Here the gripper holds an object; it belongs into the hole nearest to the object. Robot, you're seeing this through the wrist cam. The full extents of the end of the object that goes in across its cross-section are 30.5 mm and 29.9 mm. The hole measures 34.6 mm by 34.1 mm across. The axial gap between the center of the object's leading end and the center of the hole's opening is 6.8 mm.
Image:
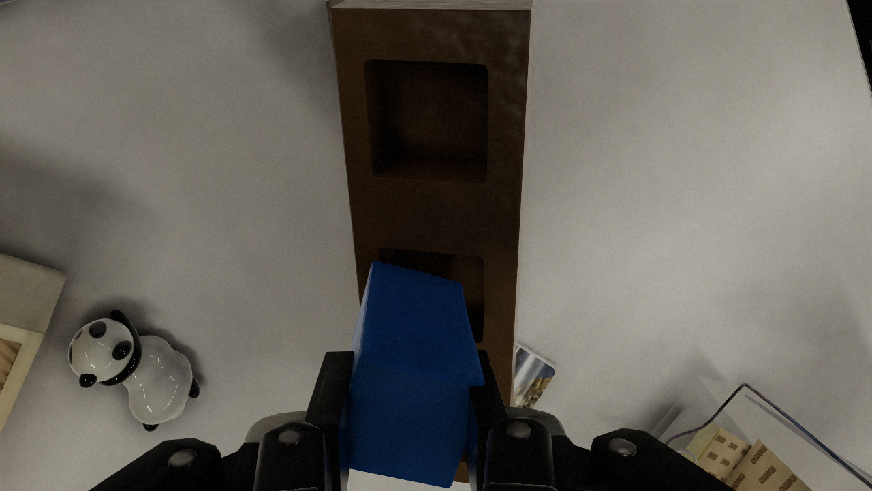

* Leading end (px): (406, 313)
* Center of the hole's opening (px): (432, 296)
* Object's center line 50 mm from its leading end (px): (406, 400)
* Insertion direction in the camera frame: [0.17, -0.49, 0.85]
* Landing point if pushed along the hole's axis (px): (410, 300)
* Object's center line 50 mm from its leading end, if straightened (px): (364, 429)
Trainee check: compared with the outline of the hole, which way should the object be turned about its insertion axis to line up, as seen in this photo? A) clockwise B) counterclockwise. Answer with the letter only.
B
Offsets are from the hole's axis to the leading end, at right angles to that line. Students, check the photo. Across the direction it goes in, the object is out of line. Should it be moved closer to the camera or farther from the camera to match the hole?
Closer
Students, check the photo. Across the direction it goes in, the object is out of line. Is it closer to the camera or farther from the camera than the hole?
Farther
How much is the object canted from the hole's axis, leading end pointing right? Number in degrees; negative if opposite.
-9
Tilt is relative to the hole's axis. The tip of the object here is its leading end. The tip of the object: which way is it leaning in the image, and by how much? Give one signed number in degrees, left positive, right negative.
9°
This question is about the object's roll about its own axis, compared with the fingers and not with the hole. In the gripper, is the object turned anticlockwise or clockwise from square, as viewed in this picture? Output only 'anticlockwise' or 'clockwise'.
clockwise
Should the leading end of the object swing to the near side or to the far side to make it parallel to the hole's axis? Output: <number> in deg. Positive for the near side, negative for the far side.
14
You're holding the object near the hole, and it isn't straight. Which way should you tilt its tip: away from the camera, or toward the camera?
toward
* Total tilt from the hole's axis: 17°
